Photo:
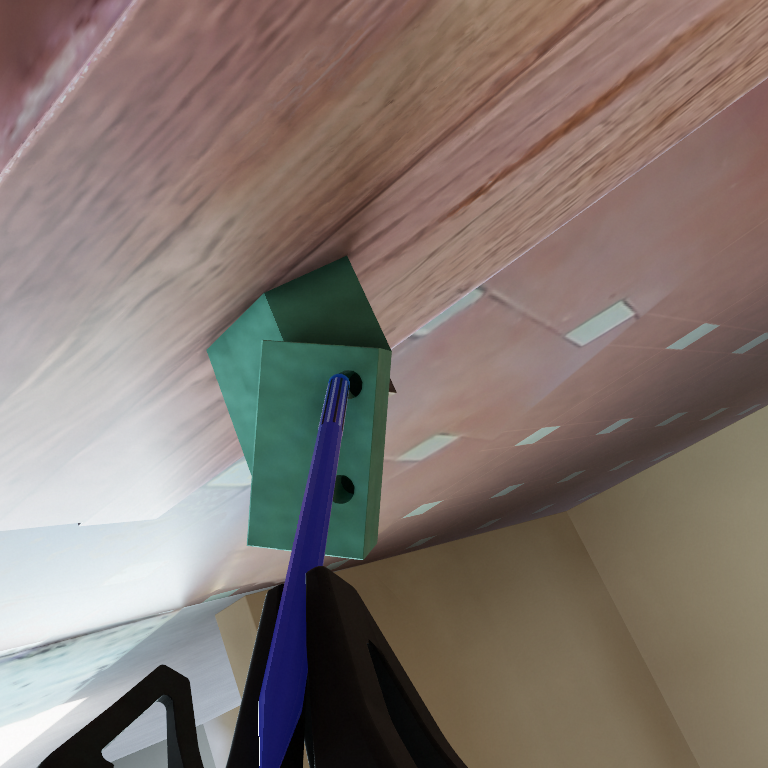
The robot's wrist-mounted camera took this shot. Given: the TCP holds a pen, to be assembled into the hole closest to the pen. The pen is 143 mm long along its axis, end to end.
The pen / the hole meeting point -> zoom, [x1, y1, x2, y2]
[280, 340, 390, 450]
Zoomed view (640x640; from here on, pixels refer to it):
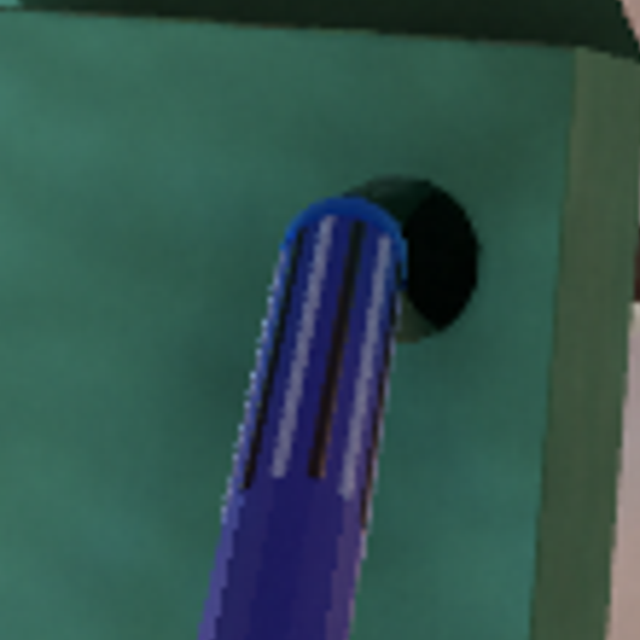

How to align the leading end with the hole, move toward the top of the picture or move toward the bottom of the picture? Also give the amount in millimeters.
0.9 mm down

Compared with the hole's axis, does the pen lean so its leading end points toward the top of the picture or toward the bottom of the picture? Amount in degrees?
22° up

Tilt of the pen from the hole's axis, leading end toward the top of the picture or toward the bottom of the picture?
Up

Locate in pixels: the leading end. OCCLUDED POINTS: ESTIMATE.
(346, 243)

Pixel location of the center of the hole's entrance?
(396, 260)

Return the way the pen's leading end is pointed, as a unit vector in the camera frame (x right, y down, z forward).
[0.01, -0.37, 0.93]

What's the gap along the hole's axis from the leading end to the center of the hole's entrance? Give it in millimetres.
Unclear from nearly end-on: about 0 to 21 mm. A side view would settle it.

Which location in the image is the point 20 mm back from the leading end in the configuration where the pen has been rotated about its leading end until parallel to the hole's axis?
(251, 243)

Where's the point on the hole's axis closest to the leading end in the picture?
(382, 260)

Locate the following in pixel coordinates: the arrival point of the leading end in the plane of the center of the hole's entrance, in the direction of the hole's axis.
(360, 244)
